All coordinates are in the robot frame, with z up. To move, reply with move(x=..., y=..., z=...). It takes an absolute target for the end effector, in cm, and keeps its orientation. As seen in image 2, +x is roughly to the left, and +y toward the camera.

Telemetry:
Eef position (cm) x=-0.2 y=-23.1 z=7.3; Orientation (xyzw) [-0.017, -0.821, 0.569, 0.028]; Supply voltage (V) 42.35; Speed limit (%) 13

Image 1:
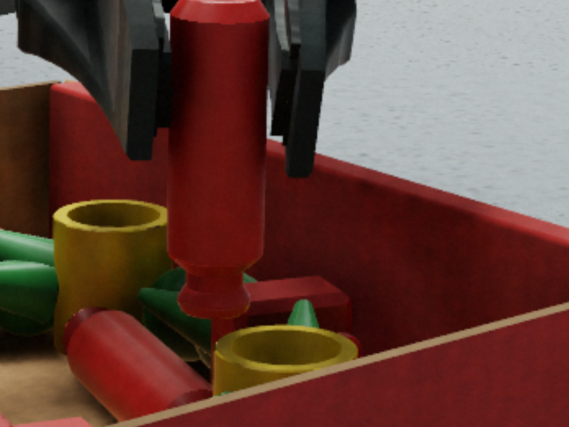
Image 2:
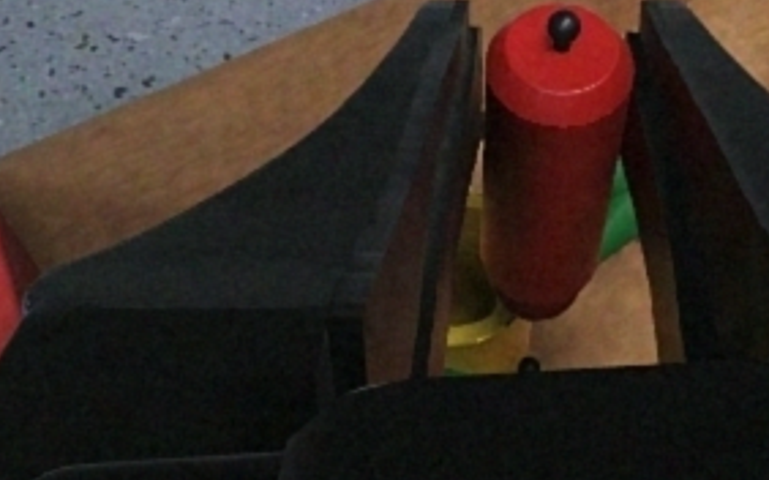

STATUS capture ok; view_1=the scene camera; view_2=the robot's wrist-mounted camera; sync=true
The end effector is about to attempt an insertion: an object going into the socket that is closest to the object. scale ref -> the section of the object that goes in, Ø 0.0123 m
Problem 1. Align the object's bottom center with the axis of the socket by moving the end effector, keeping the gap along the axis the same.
move(x=0.9, y=-23.7, z=7.3)

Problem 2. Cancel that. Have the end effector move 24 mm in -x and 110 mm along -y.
move(x=-2.6, y=-34.1, z=7.3)
